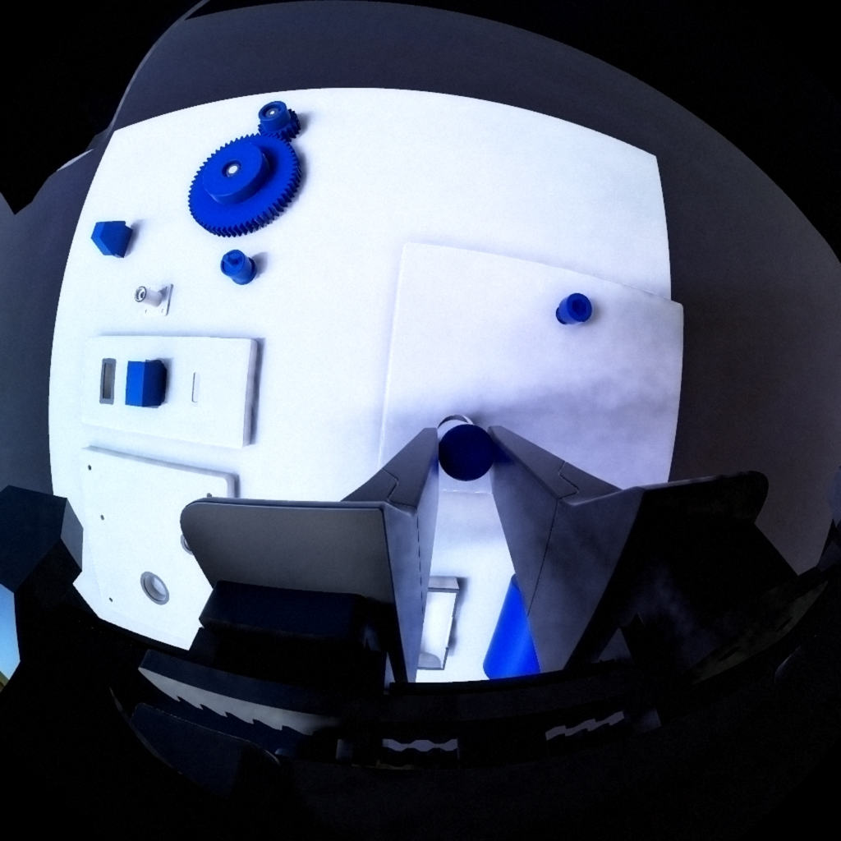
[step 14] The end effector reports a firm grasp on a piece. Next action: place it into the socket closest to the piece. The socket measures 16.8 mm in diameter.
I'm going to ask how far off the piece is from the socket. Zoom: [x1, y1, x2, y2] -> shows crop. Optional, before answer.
[410, 370, 520, 480]
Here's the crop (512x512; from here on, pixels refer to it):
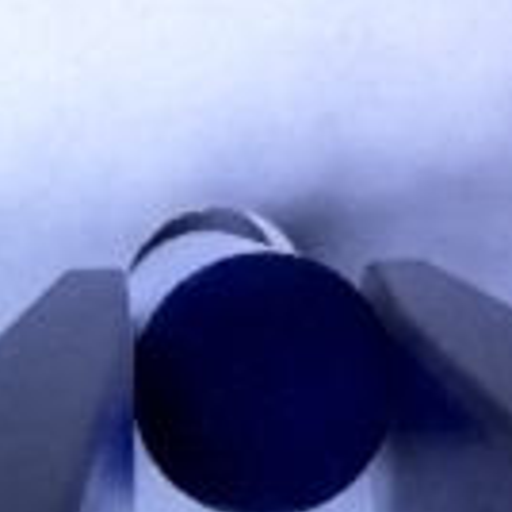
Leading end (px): (206, 322)
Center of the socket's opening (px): (217, 302)
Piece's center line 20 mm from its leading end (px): (225, 343)
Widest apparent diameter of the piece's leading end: 182 px
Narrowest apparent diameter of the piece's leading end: 179 px
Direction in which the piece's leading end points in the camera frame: [0.02, -0.03, 1.00]

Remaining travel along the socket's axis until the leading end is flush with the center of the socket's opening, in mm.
Can't tell exactly when looking along the axis: probably 1 to 17 mm. A side view would settle it.
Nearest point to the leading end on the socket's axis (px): (223, 307)
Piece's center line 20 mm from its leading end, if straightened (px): (244, 357)

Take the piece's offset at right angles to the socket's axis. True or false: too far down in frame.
True

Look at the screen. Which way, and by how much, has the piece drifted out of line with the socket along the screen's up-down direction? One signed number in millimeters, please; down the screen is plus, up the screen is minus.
+1 mm

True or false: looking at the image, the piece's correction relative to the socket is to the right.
True

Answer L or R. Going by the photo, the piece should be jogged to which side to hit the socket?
R

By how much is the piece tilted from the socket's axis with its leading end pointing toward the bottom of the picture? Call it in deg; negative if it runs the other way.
3

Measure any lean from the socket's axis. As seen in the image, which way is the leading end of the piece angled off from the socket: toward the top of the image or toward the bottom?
bottom

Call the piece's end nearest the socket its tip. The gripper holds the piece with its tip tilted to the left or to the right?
The tip is tilted to the right.

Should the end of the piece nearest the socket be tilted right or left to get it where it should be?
left
